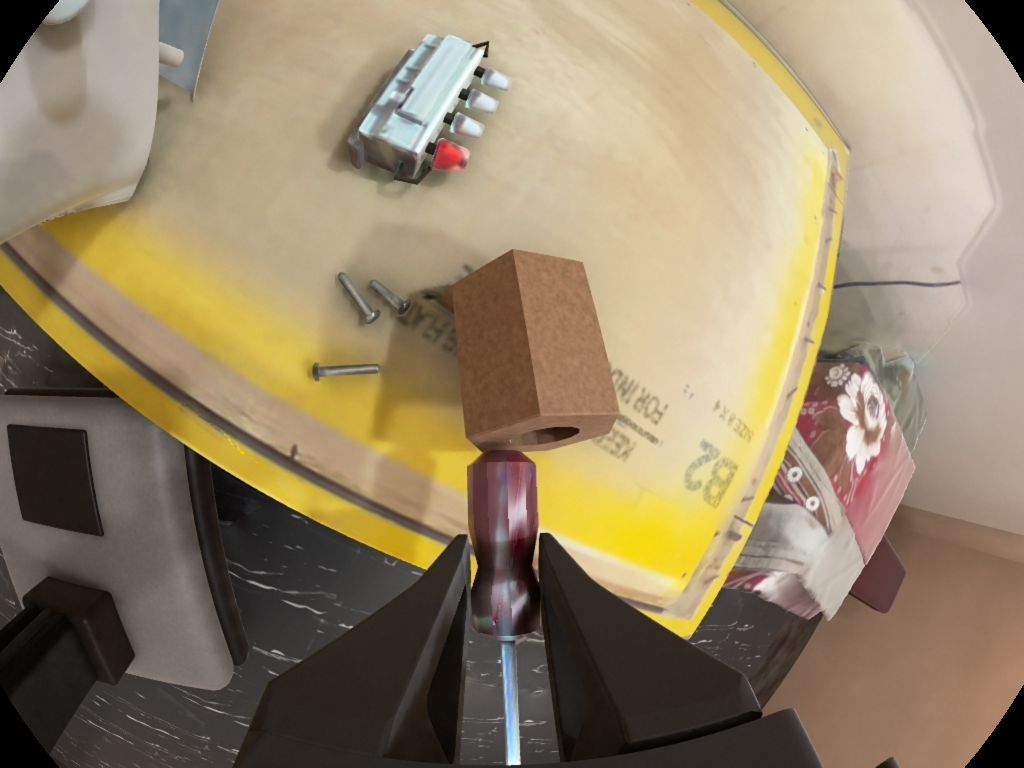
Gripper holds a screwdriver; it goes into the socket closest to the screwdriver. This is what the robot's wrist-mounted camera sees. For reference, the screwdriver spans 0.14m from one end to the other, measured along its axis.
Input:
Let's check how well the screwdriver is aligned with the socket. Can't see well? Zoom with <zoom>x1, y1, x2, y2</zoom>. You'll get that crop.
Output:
<zoom>290, 350, 600, 660</zoom>
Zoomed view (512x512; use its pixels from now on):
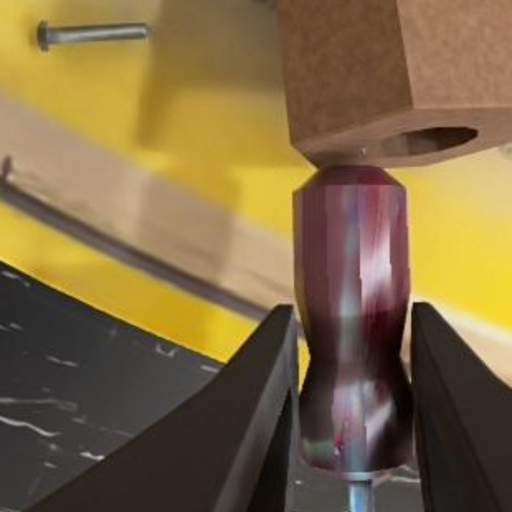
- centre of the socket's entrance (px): (421, 143)
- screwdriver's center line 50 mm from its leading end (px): (358, 441)
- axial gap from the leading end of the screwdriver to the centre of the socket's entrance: 3 mm
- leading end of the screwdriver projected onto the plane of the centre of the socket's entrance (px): (347, 155)
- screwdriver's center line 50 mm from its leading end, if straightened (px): (386, 441)
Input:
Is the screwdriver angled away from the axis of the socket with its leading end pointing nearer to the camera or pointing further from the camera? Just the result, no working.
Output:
nearer
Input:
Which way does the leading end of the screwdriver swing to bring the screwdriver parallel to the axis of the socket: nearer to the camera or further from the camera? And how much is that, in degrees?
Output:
further, 2.2°
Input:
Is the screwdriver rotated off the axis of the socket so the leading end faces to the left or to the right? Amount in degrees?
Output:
right, 5.8°
